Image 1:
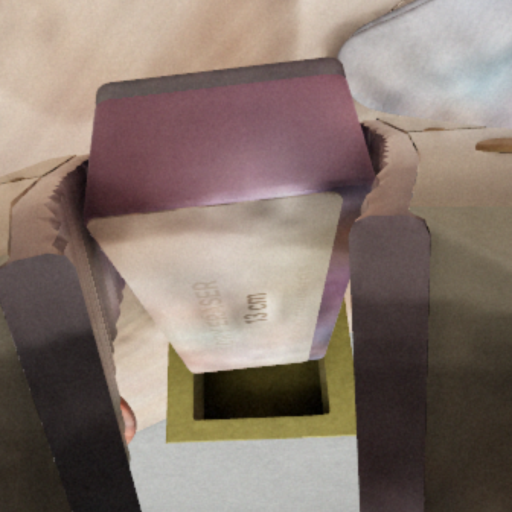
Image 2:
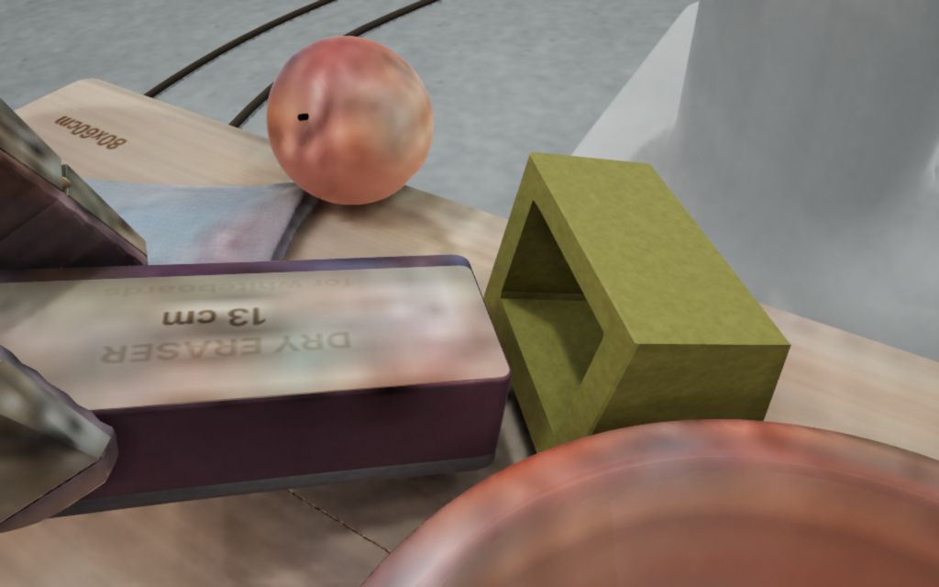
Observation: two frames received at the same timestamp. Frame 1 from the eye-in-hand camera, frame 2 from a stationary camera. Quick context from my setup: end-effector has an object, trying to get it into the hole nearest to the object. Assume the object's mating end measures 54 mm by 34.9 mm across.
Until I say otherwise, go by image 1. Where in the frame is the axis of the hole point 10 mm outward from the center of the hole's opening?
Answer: (257, 366)

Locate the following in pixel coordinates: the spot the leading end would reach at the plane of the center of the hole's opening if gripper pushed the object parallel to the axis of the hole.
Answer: (254, 331)

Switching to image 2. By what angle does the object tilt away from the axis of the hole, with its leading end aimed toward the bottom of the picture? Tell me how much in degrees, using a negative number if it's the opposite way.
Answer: -4

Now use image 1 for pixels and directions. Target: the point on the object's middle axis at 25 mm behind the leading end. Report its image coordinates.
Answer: (250, 305)

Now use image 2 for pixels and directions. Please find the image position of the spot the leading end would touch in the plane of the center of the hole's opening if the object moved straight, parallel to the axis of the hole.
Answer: (528, 355)

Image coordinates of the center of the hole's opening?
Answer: (543, 312)

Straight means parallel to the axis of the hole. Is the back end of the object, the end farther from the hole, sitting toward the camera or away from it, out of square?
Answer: Away from it

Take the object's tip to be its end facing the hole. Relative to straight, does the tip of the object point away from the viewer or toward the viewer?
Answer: toward

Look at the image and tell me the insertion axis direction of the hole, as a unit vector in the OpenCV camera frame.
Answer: [0.95, 0.03, 0.32]

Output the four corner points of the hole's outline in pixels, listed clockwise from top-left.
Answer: (533, 197), (604, 334), (555, 437), (499, 296)

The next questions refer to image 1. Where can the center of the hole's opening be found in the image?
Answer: (258, 369)

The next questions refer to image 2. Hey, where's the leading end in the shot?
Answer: (481, 355)

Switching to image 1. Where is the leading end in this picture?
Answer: (253, 324)

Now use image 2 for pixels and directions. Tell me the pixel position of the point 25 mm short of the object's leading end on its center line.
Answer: (393, 361)

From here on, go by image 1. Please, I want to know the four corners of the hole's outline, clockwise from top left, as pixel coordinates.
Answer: (193, 327), (320, 321), (330, 414), (192, 420)

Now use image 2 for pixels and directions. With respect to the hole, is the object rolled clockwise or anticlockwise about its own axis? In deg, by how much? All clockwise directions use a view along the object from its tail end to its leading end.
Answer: 3° anticlockwise

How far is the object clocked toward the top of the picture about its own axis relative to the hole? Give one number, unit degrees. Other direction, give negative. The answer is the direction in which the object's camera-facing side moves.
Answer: 3

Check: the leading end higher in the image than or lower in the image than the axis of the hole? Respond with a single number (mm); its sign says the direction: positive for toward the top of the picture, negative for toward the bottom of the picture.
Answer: -12.3

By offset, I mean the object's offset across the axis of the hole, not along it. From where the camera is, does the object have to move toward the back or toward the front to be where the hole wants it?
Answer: front

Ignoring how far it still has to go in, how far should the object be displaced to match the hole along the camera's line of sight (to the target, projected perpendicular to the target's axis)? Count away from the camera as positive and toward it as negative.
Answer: -10.5 mm
